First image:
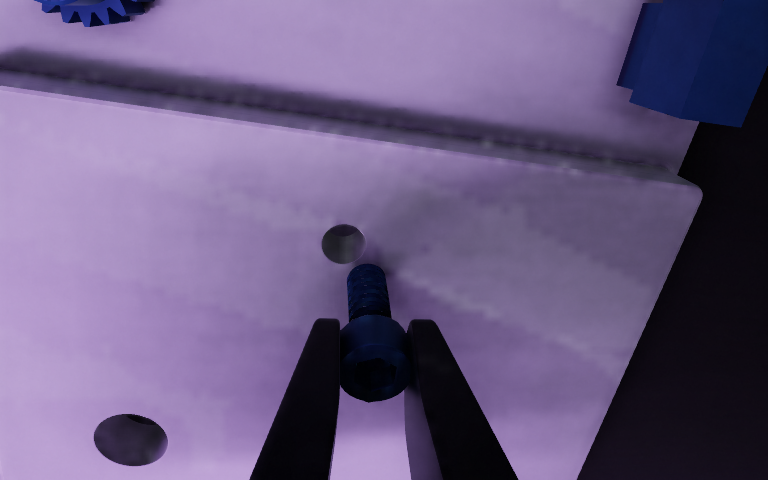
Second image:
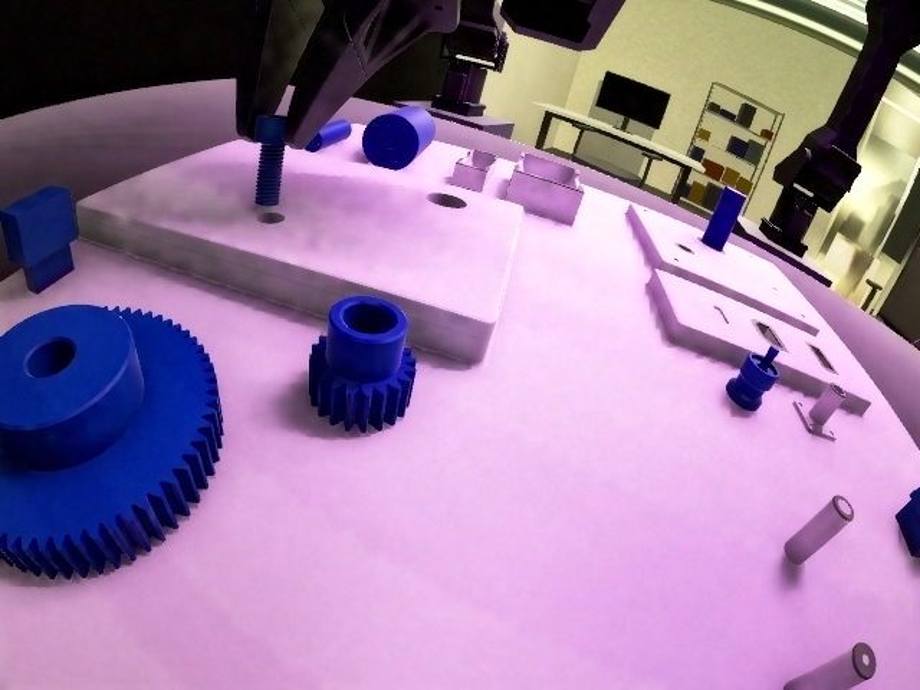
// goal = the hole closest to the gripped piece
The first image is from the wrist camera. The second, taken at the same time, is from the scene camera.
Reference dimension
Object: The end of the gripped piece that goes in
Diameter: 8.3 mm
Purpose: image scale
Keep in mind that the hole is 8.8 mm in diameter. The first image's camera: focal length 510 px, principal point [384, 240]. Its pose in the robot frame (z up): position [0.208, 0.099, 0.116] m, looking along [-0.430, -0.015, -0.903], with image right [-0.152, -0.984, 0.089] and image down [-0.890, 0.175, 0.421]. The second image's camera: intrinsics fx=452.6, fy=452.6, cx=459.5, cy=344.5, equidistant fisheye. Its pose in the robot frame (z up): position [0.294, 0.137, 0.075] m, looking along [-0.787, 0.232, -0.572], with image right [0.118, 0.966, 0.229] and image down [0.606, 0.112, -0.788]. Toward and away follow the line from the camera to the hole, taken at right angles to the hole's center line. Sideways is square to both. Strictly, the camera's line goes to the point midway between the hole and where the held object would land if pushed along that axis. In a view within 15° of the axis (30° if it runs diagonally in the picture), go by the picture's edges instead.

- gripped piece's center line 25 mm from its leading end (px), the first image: [372, 360]
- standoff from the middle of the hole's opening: 1.6 mm
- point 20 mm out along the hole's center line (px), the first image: [345, 294]
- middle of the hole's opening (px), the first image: [343, 244]
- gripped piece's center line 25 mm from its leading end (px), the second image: [275, 127]
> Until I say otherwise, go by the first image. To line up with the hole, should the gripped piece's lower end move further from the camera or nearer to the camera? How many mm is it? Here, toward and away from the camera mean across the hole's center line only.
nearer, 7.6 mm
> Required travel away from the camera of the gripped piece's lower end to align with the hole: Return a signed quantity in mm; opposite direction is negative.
-7.6
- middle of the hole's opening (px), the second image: [270, 217]
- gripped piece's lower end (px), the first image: [366, 278]
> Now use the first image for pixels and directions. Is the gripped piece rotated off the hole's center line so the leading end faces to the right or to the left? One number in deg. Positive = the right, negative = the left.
1.0
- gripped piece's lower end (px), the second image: [267, 203]
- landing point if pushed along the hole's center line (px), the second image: [266, 207]
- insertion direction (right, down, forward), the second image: [-0.23, 0.79, 0.57]
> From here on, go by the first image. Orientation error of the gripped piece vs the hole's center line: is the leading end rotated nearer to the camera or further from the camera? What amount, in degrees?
nearer, 4.3°
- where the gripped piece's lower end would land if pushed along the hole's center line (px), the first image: [365, 274]
